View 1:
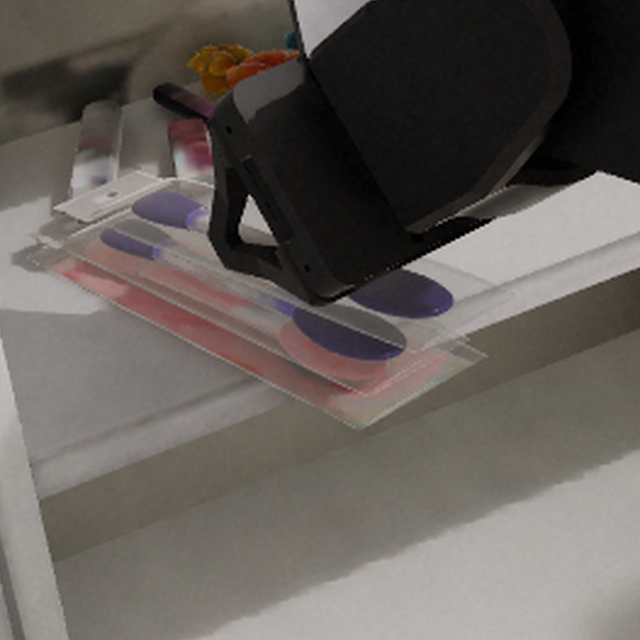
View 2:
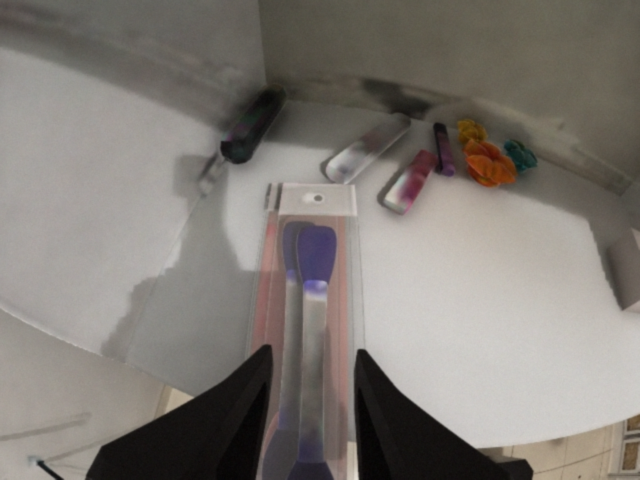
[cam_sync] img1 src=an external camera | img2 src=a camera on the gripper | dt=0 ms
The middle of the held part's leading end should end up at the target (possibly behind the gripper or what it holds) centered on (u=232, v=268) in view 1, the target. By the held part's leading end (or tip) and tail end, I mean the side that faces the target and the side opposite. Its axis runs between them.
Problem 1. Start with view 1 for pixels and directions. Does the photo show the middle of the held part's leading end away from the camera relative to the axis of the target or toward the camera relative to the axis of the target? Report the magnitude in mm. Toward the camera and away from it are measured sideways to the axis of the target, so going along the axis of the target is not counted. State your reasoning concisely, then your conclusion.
Leading end at [248, 249], target at [232, 268]
Gap along the axis ≈ 2.9 mm
Pushed straight on, it lands at [249, 256]
Its miss has a component of 9.7 px away from the camera
Scale that way ≈ 1.26 px/mm
Offset = 9.7 / 1.26 = 7.7 mm
Answer: Away, 7.7 mm
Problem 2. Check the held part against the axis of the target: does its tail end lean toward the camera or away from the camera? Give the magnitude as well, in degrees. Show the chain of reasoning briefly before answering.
If it were straight, the held part would be seen about 64° from end-on
It's seen about 64° from end-on
Its tail end leans 64 - 64 = 0°
Answer: 0°
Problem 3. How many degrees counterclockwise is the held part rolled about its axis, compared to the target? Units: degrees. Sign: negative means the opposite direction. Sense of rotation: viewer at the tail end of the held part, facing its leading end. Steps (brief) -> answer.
Across its leading end, its midline runs from [201, 272] to [293, 226]
Matched to the target, that would run from [201, 272] to [293, 226]
So it's rolled about 0°
Answer: 0
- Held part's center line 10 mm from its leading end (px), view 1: [243, 224]
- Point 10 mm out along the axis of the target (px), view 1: [228, 243]
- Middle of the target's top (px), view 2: [291, 350]
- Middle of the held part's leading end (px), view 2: [314, 345]
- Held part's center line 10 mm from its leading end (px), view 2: [313, 340]
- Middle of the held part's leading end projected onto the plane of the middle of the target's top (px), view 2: [314, 346]
